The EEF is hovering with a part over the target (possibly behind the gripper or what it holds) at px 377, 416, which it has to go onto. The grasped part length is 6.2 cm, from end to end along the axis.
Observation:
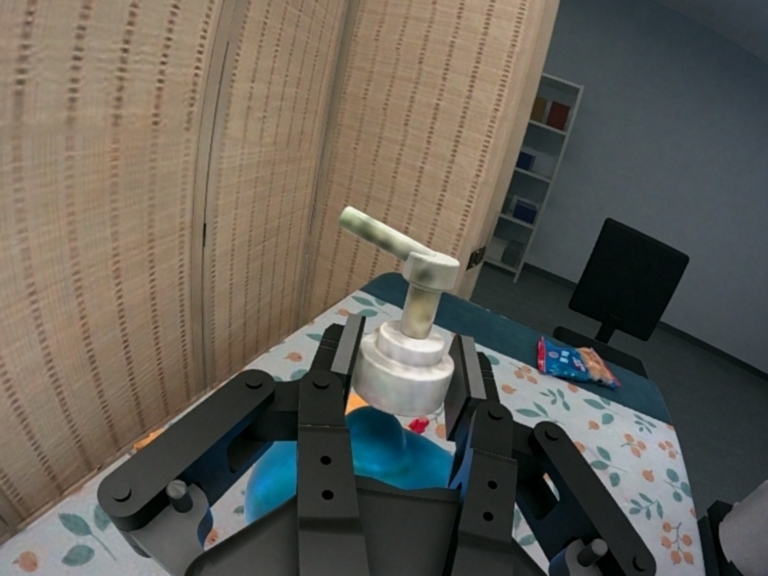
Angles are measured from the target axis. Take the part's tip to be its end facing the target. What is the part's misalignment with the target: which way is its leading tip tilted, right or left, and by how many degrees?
Right, 3 degrees
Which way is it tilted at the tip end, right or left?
right
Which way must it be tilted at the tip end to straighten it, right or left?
left
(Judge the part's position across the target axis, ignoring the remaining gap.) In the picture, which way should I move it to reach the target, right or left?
left
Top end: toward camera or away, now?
away
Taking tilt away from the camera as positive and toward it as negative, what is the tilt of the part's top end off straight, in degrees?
+9°
